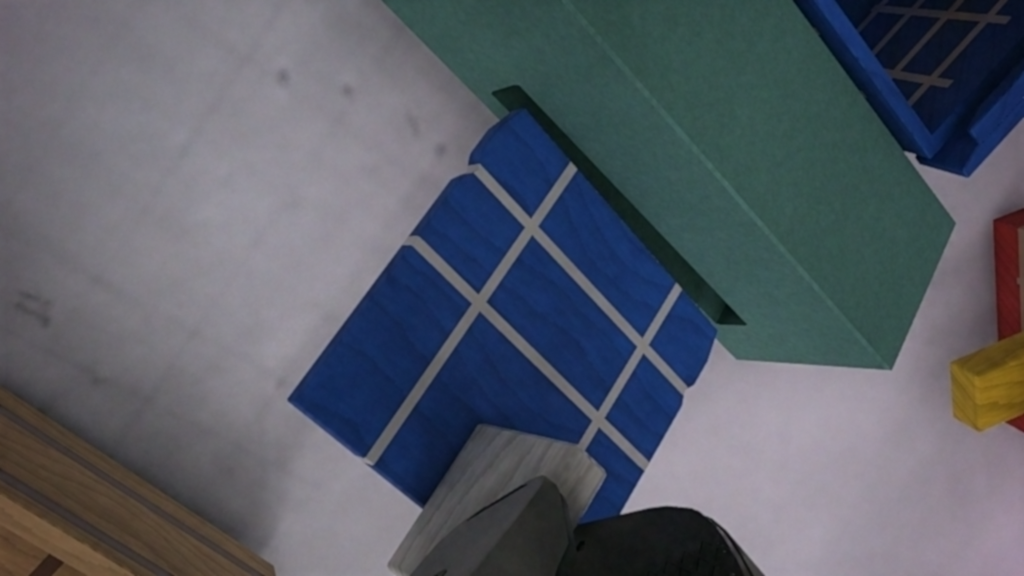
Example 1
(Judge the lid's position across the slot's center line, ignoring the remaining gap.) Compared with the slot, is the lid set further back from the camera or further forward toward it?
Further forward
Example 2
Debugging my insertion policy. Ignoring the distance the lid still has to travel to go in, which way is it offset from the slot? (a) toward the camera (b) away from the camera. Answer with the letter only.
a
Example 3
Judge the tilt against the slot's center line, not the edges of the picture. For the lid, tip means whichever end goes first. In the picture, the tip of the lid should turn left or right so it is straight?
left
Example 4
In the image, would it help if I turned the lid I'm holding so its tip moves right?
No
